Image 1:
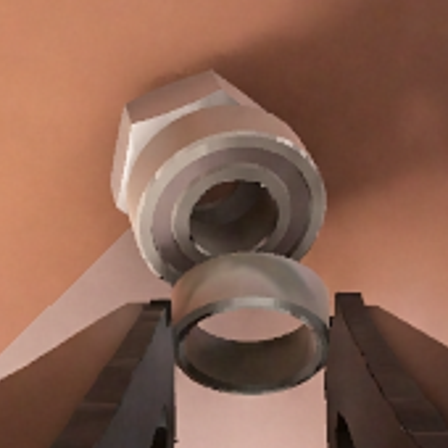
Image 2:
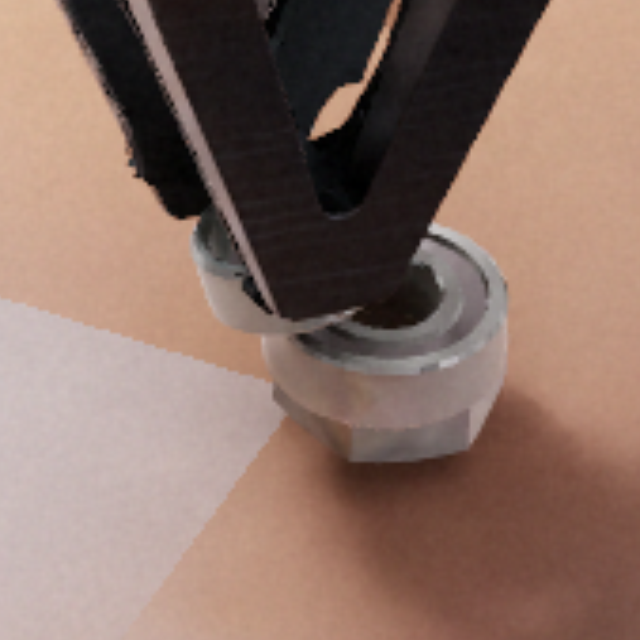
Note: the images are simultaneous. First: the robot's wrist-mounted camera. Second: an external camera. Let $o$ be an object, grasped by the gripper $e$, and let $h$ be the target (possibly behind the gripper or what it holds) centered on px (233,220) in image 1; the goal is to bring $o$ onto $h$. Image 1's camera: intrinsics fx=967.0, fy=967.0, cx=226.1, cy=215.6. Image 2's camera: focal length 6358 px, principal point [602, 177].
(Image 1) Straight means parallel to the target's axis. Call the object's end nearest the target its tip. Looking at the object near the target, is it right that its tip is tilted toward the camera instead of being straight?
Yes
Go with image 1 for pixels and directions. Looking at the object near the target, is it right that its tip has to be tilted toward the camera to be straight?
No
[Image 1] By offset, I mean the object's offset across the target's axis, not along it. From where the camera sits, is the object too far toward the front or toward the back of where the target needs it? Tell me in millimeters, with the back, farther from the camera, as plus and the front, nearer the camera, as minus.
+7.9 mm
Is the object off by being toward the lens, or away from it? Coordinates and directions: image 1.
Away from the lens, 7.9 mm.
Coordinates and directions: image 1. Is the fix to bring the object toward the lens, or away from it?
Toward the lens, 7.9 mm.
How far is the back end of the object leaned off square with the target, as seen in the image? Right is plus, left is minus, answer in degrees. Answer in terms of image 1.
-16°
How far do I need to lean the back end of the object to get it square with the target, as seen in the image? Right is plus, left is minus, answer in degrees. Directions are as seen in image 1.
16°
